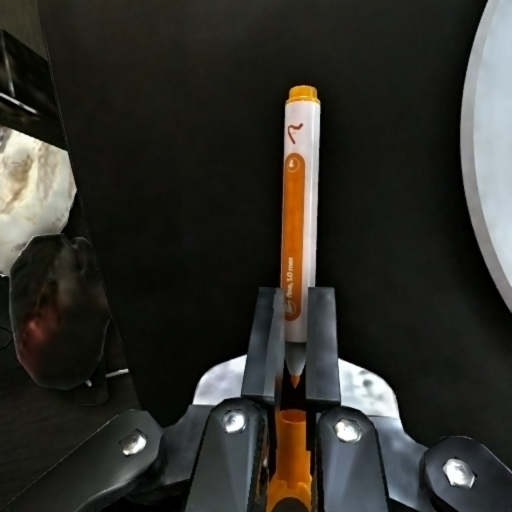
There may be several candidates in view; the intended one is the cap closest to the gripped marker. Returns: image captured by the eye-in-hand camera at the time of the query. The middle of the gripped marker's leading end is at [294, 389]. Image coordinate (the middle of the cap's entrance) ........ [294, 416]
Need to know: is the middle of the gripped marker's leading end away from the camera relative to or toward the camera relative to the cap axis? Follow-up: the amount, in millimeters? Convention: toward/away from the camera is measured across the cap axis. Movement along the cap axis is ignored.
away, 2 mm
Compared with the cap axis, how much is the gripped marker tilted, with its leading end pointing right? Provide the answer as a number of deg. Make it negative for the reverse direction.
0
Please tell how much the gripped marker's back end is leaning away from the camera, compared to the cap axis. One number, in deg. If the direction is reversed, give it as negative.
-1
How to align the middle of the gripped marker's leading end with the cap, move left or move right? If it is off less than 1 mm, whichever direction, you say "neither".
neither
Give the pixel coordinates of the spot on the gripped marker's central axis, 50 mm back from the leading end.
[299, 227]
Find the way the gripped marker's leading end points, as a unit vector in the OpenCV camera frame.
[-0.02, 1.00, 0.04]
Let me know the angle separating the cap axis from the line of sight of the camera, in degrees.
66°
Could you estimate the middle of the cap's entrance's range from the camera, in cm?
12.6 cm
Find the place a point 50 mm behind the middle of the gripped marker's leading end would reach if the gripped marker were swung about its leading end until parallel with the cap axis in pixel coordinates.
[298, 227]
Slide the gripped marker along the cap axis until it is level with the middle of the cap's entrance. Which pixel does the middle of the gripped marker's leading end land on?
[294, 412]
